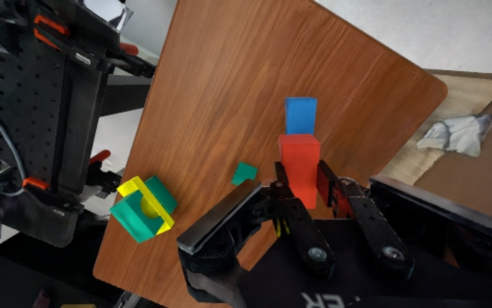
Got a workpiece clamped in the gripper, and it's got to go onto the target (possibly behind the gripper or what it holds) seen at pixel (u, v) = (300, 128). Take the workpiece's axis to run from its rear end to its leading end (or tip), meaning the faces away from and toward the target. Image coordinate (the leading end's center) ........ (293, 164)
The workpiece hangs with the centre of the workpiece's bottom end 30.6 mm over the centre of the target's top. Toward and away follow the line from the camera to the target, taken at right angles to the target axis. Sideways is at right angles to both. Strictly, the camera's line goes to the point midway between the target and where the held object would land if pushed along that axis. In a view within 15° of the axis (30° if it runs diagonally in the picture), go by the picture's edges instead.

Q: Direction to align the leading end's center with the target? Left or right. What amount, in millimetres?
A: Right, 23.0 mm
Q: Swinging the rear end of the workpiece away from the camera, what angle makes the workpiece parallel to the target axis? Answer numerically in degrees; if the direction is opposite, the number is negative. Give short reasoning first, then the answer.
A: If it were straight, the workpiece would be seen about 25° from end-on
It's seen about 25° from end-on
Its rear end leans 25 - 25 = 0°
So: 0
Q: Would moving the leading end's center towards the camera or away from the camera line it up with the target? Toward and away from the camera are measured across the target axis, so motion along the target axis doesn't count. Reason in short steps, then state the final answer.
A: Leading end at (293, 164), target at (300, 128)
Gap along the axis ≈ 30.6 mm
Pushed straight on, it lands at (289, 153)
Its miss has a component of 16.4 px away from the camera
Scale that way ≈ 0.88 px/mm
Offset = 16.4 / 0.88 = 18.6 mm
So: Towards
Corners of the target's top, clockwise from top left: (288, 99), (317, 98), (311, 155), (285, 155)
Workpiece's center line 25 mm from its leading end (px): (298, 176)
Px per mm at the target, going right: 1.0
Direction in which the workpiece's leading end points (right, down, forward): [0.06, -0.35, 0.93]
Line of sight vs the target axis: 17 degrees
